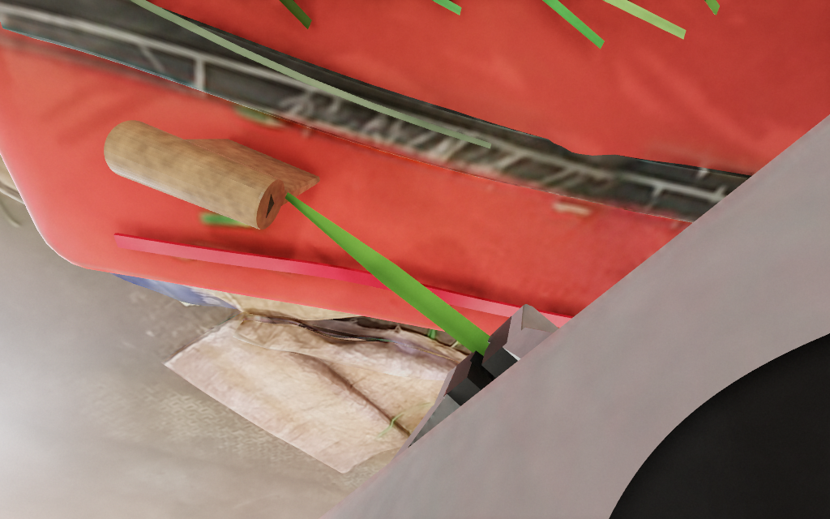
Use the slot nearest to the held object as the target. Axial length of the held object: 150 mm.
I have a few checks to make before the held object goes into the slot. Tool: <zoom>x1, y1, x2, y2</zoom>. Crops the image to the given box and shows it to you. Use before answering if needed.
<zoom>240, 150, 370, 280</zoom>
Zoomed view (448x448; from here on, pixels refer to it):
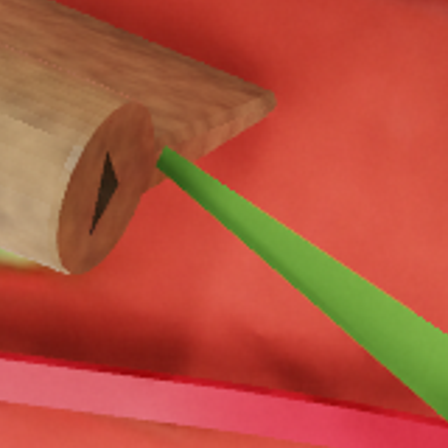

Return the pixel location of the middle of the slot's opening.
[108, 189]

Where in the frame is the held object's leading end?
[161, 155]

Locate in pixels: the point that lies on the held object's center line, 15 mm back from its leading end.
[305, 264]

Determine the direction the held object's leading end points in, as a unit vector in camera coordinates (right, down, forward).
[-0.80, -0.61, -0.01]

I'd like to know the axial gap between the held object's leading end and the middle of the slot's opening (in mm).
2 mm

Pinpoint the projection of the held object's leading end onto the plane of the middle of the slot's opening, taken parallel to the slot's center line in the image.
[137, 145]

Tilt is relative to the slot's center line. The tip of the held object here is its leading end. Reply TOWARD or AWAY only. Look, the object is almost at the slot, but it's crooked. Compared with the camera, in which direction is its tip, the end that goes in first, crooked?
AWAY

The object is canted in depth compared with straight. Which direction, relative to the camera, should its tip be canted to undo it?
Toward the camera

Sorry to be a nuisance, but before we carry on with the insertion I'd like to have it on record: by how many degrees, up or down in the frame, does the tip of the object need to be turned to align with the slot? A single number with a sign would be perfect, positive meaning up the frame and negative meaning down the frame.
-15°

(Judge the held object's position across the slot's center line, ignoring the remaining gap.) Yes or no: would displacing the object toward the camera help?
Yes

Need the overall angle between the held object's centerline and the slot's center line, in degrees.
17°
